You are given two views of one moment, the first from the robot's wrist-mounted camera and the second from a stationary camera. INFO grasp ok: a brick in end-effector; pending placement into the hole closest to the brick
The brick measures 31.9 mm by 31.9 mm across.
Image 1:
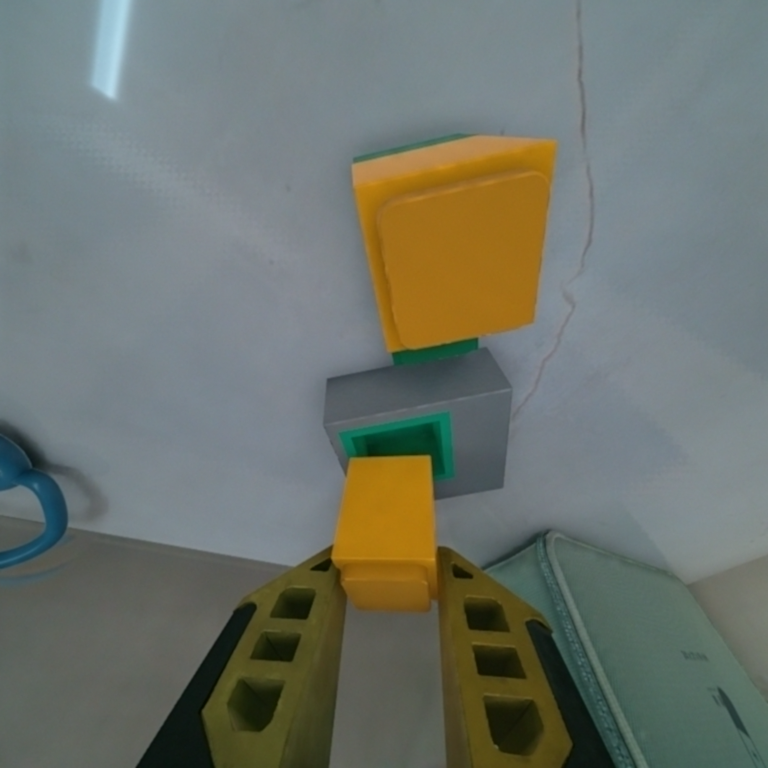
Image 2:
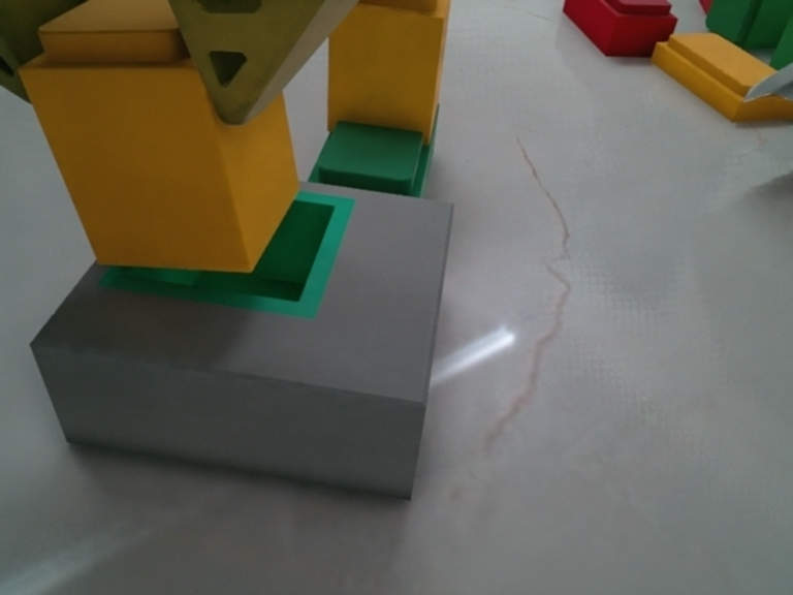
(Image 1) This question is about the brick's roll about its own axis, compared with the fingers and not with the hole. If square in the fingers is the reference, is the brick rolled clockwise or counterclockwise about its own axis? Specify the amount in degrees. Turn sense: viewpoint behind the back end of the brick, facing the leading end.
Counterclockwise, 5 degrees
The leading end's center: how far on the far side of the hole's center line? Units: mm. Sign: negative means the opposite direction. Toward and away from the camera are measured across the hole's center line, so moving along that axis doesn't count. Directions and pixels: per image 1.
6.2
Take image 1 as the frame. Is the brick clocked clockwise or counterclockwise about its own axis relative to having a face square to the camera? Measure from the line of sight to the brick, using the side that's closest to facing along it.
Counterclockwise
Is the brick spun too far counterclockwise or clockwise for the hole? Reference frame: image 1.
Clockwise
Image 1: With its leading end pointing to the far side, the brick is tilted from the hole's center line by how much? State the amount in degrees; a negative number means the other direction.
1
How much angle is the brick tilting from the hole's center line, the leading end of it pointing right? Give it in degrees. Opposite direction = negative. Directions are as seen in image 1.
9
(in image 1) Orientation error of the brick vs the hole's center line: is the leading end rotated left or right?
Right
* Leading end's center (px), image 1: (394, 480)
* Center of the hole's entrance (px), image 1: (401, 457)
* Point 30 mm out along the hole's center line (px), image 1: (412, 524)
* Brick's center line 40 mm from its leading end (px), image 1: (388, 585)
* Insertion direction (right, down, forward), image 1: [-0.09, -0.62, 0.78]
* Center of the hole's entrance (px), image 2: (239, 237)
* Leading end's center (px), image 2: (205, 223)
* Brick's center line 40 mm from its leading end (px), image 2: (149, 26)
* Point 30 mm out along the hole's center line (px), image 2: (228, 111)
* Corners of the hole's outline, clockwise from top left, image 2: (191, 184), (335, 205), (298, 302), (126, 275)
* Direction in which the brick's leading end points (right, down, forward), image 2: [0.07, 0.78, 0.62]
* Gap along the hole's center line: 6.8 mm
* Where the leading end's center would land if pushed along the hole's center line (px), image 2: (208, 250)
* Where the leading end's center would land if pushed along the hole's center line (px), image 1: (392, 467)
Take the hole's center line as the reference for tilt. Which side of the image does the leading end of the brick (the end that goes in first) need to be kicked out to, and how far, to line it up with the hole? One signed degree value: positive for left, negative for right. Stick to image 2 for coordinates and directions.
8°
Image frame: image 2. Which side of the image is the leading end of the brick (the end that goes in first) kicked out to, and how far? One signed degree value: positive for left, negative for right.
-8°
